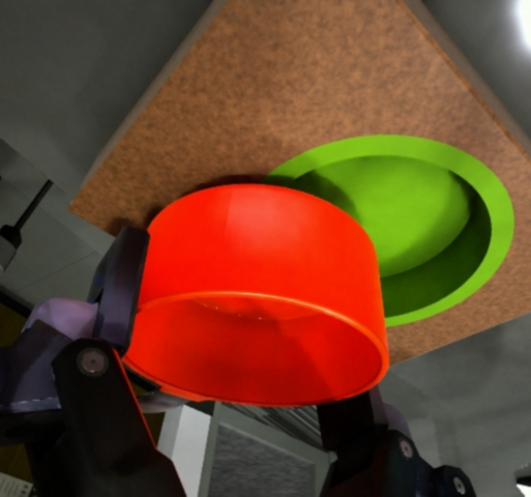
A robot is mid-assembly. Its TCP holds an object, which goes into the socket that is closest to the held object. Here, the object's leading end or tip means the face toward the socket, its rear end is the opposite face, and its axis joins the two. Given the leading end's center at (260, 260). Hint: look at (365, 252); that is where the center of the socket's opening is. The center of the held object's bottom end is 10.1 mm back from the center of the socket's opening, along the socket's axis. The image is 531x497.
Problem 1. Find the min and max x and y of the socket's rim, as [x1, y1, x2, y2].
[250, 155, 491, 319]
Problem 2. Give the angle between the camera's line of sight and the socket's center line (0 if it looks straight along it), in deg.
47
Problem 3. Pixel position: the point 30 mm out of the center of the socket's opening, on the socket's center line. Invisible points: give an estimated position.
(373, 329)
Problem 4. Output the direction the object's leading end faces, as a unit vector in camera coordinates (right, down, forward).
[0.09, -0.80, 0.59]
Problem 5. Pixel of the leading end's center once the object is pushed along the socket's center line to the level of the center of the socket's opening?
(263, 237)
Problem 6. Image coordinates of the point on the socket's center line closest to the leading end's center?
(367, 275)
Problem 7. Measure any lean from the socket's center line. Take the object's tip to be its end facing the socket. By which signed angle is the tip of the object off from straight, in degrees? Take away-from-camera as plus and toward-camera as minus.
-7°
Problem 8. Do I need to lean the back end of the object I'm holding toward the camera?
Yes.
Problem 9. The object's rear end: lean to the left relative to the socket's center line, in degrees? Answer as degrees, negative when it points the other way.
1
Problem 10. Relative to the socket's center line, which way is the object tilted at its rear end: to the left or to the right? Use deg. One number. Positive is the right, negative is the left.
-1
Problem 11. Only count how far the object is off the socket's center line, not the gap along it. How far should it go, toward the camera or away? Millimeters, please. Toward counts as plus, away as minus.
-6.7 mm
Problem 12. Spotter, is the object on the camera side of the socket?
Yes
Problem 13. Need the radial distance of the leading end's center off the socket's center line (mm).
33.9
